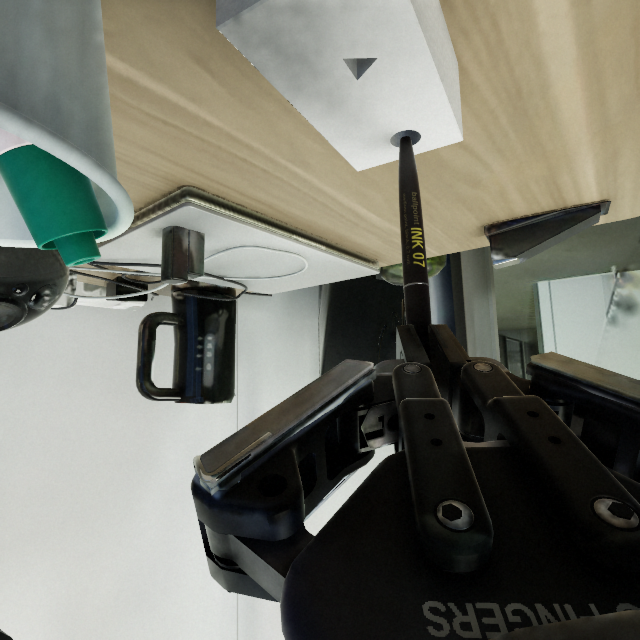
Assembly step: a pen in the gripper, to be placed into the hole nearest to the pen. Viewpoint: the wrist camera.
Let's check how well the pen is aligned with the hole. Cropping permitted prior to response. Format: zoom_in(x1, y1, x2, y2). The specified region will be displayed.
zoom_in(360, 100, 470, 210)
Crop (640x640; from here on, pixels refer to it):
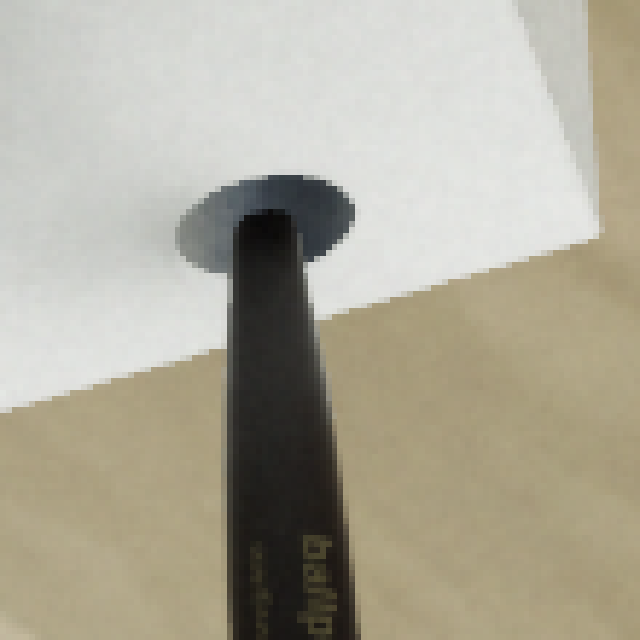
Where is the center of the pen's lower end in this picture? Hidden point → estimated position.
(264, 232)
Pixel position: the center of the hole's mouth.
(264, 227)
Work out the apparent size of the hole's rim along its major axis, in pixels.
182
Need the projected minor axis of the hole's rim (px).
98
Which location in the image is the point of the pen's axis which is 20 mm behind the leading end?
(279, 448)
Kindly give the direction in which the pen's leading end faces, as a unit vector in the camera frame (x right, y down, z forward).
[-0.01, -0.97, 0.24]
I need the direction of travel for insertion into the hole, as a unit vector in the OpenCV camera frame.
[-0.02, -0.99, 0.13]
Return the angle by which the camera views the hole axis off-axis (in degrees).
59
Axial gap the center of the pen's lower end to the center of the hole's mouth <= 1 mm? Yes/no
Yes
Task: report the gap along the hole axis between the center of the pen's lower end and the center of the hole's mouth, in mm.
0.3
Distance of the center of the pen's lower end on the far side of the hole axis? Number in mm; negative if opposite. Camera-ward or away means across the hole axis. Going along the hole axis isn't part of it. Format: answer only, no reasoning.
0.1
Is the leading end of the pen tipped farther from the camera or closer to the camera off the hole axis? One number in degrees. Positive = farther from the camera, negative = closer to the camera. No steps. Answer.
6
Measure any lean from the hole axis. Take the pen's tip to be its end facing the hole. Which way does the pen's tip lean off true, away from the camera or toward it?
Away
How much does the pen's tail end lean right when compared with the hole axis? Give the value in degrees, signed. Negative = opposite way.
1
